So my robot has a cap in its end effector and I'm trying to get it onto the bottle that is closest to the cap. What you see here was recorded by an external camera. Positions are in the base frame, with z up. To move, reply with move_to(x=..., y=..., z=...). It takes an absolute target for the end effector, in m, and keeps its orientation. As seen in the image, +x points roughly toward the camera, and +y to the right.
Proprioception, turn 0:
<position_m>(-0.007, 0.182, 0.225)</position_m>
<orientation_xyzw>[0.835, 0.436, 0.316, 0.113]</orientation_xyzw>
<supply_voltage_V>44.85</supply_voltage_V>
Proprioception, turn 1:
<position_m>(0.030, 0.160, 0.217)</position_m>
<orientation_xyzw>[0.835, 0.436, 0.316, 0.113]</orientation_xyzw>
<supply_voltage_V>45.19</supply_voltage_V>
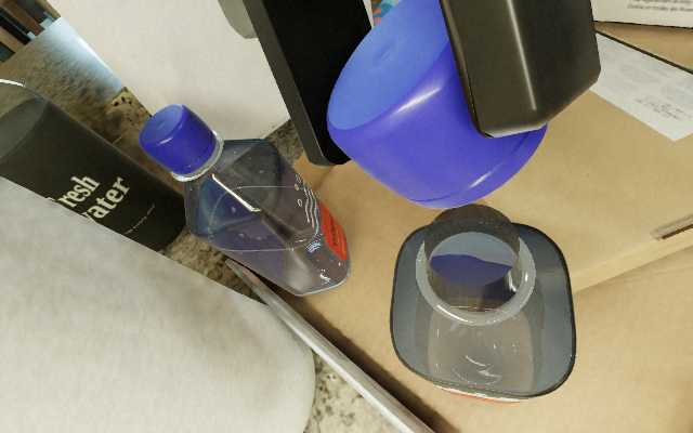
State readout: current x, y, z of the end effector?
(0.030, 0.160, 0.217)
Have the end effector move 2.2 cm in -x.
move_to(x=0.008, y=0.160, z=0.217)
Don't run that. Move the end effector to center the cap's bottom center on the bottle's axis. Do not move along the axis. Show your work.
Now at (0.030, 0.160, 0.217)
Move by (0.006, -0.001, 0.000)
x: 0.030 + 0.006 = 0.036
y: 0.160 - 0.001 = 0.159
z: 0.217 + 0.000 = 0.217
Answer: move_to(x=0.036, y=0.159, z=0.217)
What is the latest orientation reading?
[0.835, 0.436, 0.316, 0.113]
